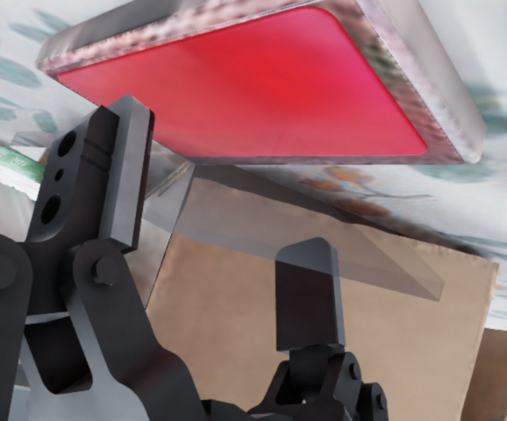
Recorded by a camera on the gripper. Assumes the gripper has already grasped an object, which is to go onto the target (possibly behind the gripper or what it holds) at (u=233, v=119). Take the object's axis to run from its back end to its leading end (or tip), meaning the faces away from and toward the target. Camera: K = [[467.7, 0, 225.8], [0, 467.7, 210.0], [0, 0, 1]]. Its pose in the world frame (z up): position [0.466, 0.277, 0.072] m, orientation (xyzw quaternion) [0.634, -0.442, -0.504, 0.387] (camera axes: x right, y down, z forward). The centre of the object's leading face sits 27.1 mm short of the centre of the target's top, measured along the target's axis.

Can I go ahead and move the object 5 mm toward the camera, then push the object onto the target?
Not yet. Tilt the object's back end 5 degrees right, pivoting on its leading end. Then make that move, and guide it straight on.
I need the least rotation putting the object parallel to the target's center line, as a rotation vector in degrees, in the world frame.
[5, 0, 0]
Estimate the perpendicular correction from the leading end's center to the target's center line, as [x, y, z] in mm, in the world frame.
[4.9, -0.2, 0.0]
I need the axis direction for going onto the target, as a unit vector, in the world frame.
[0.00, 0.00, -1.00]
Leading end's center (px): (206, 200)
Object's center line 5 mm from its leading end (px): (200, 214)
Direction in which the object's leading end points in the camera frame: [0.37, -0.90, 0.20]
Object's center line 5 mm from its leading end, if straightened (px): (201, 215)
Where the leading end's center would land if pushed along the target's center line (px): (231, 124)
